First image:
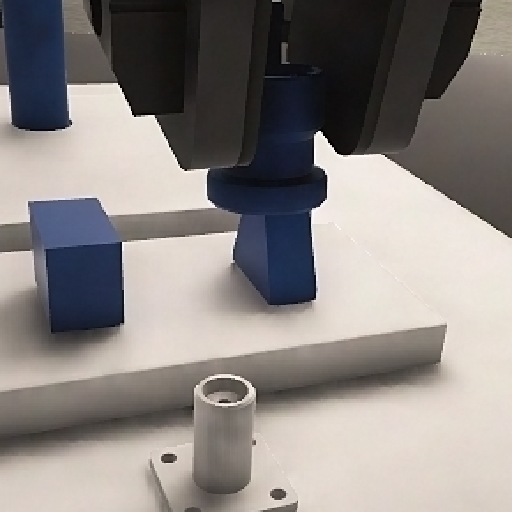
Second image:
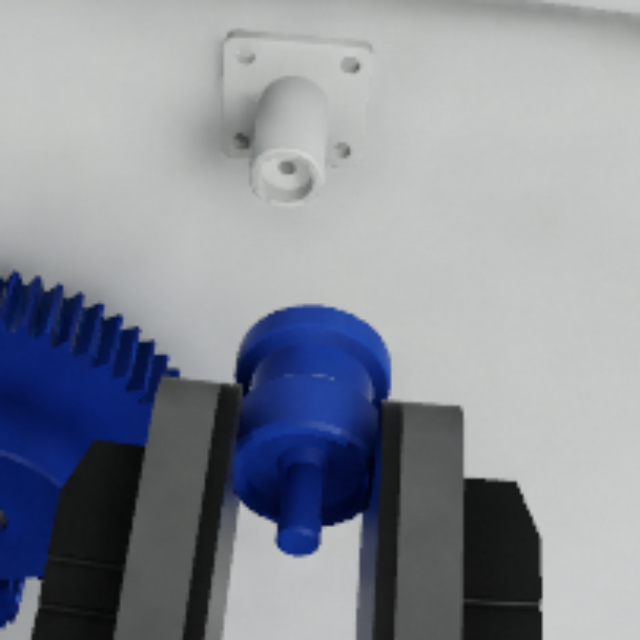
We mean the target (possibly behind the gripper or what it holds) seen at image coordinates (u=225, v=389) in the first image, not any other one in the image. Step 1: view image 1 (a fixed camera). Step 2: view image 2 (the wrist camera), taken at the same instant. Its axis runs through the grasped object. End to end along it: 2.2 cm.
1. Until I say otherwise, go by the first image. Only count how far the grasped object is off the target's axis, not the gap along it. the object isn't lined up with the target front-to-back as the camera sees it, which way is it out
back, away from the camera

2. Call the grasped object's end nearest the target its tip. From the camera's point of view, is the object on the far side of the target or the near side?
The far side

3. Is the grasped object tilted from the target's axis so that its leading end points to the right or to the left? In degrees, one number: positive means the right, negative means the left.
3

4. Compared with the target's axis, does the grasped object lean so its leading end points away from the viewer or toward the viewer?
toward

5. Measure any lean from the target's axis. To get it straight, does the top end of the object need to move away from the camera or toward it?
Toward

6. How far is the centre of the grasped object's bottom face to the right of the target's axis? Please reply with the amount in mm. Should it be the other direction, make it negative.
4.2

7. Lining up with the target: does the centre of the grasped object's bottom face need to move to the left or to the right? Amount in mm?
left, 4.2 mm
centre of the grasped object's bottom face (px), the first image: (267, 198)
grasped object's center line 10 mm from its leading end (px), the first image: (267, 115)
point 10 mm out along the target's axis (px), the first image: (227, 325)
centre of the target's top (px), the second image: (285, 180)
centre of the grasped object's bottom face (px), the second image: (314, 361)
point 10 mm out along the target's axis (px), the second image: (279, 239)
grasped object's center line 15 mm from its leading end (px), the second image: (303, 477)
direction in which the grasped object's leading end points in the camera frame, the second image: [0.02, -0.60, 0.80]
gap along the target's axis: 26.9 mm
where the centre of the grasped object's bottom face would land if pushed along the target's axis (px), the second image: (325, 184)
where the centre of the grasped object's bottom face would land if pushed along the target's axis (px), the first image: (256, 385)
